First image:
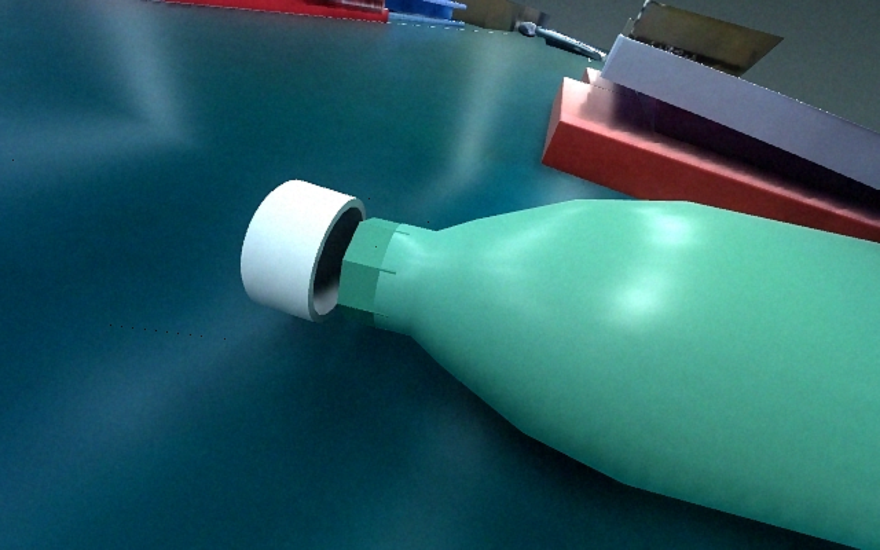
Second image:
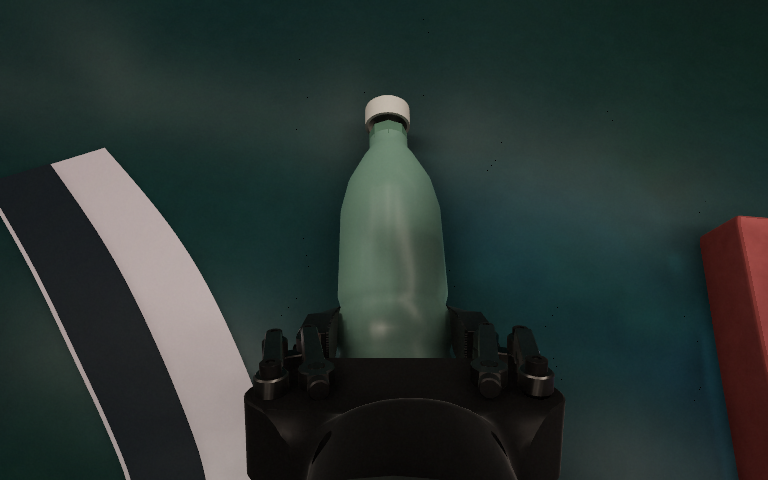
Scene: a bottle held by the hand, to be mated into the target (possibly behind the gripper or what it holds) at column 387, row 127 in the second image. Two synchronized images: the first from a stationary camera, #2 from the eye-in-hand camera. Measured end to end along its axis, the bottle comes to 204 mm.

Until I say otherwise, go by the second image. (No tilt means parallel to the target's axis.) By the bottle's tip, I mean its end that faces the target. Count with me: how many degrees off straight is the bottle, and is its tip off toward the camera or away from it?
5 degrees, away from the camera.
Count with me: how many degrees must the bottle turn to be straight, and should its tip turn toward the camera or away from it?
5 degrees, toward the camera.
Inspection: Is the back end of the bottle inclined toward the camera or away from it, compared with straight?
The back end is inclined 5° toward the camera.
